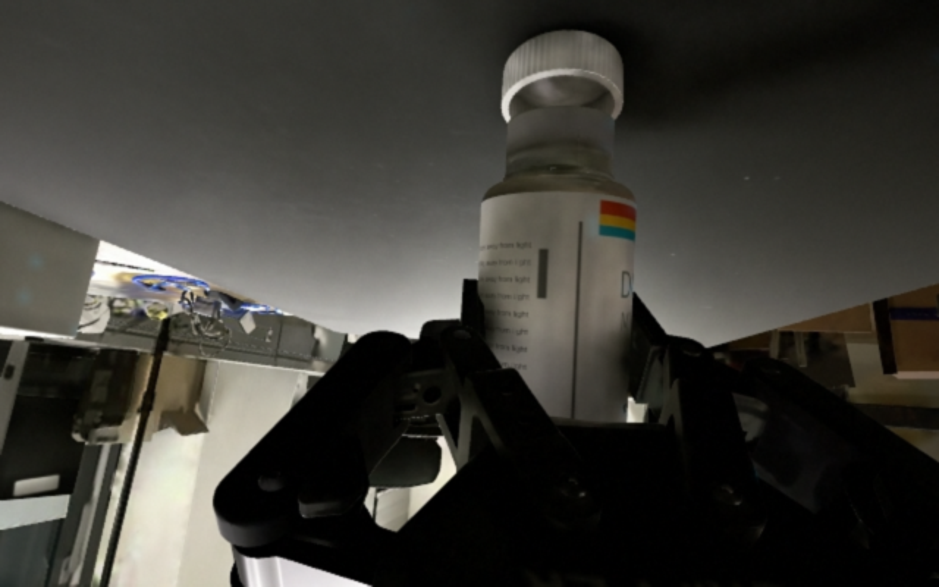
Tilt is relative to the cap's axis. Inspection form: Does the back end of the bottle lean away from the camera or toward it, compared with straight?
The back end leans 13° away from the camera.

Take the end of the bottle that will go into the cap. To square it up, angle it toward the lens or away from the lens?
Away from the lens

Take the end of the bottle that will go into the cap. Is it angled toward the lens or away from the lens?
Toward the lens
